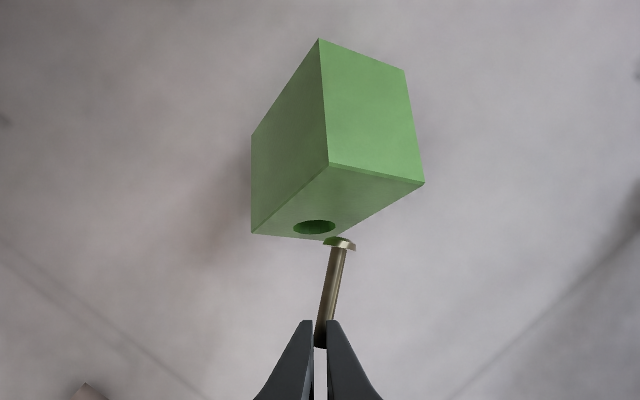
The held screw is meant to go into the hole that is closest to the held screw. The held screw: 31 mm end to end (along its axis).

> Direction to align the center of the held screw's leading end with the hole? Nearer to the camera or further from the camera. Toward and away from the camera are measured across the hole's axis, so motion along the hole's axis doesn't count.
Further
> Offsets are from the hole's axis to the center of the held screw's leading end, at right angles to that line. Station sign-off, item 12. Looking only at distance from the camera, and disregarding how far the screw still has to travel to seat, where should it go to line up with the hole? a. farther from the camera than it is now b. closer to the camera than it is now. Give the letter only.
a
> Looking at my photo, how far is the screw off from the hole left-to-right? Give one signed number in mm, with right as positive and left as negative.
+7.8 mm
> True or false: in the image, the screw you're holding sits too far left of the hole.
False
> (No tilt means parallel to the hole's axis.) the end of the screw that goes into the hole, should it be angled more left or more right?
left
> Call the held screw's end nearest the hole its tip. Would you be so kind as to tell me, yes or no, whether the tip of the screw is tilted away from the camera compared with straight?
No
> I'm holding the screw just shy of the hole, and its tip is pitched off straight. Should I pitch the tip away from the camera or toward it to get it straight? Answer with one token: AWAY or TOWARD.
AWAY
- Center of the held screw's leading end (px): (341, 238)
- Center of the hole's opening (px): (314, 227)
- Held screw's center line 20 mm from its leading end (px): (327, 306)
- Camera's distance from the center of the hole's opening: 12.0 cm
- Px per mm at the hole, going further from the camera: 1.1
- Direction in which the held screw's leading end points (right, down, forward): [0.21, -0.96, 0.17]
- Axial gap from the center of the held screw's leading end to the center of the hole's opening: 4.8 mm
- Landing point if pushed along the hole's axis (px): (339, 222)
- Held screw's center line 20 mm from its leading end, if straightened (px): (347, 308)
